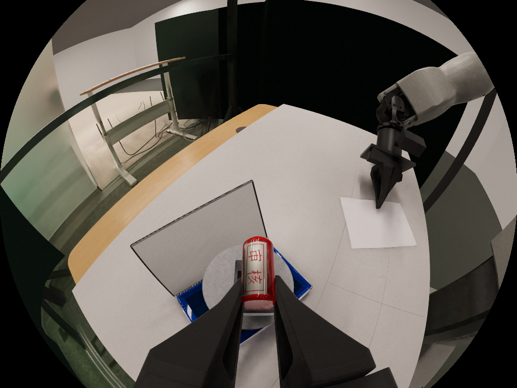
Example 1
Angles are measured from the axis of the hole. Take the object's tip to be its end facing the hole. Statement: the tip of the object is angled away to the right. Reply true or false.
true

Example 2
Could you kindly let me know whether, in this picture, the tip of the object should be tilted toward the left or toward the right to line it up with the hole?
The tip should be tilted toward the left.

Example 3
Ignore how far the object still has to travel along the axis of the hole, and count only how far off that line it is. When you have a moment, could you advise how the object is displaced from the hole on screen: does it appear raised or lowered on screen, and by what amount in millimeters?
Lowered, 5.9 mm

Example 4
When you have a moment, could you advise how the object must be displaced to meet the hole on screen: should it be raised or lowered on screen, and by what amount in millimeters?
Raised, 5.9 mm

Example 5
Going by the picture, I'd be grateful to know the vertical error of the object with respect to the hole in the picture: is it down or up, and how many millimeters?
Down, 5.9 mm

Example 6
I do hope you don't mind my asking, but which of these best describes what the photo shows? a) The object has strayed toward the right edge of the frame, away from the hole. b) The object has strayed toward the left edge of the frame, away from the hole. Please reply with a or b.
a

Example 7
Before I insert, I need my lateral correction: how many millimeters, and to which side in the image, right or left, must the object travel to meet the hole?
8.5 mm, left

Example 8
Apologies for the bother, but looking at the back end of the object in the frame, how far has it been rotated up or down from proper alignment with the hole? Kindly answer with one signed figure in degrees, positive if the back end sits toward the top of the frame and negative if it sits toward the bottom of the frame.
+2°

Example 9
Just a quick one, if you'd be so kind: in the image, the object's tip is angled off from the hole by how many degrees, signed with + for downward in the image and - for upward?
+2°

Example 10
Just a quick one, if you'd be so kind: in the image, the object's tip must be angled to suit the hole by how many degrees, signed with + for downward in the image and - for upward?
-2°
